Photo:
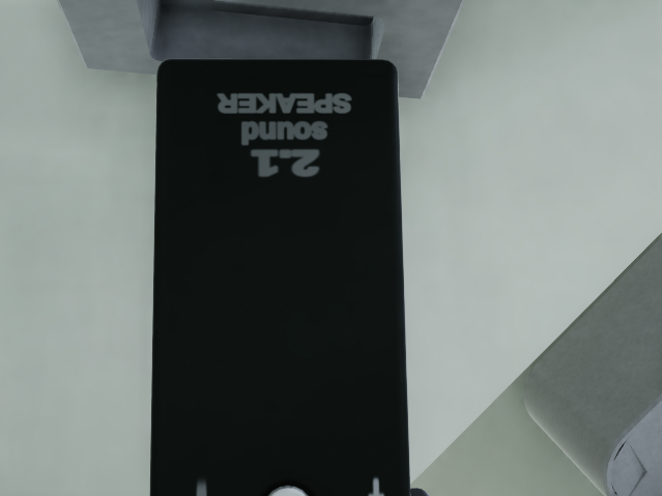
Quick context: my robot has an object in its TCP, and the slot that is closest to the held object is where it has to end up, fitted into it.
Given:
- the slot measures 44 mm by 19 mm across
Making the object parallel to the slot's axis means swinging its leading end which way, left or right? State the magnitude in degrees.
right, 5°
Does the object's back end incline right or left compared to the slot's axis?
right
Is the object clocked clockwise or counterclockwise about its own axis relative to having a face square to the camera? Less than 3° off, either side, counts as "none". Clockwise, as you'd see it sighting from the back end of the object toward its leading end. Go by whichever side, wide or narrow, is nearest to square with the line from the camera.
none
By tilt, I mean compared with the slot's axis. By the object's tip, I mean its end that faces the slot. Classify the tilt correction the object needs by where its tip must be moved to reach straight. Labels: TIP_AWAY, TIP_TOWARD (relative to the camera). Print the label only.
TIP_AWAY
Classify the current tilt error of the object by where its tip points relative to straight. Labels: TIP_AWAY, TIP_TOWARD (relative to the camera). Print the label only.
TIP_TOWARD
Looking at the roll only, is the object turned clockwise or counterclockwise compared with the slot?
counterclockwise
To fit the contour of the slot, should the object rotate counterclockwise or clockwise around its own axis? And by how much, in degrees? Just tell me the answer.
clockwise, 3°
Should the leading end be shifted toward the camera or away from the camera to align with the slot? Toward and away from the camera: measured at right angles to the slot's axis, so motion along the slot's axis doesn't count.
away
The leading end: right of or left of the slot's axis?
right
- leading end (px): [279, 73]
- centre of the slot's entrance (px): [262, 40]
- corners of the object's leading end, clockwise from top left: [156, 55], [397, 56], [385, 89], [174, 89]
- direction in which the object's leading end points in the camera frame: [-0.02, -0.99, 0.12]
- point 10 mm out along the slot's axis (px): [258, 85]
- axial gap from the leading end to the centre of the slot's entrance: 10.2 mm
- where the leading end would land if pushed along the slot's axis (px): [283, 25]
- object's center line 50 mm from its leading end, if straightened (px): [257, 356]
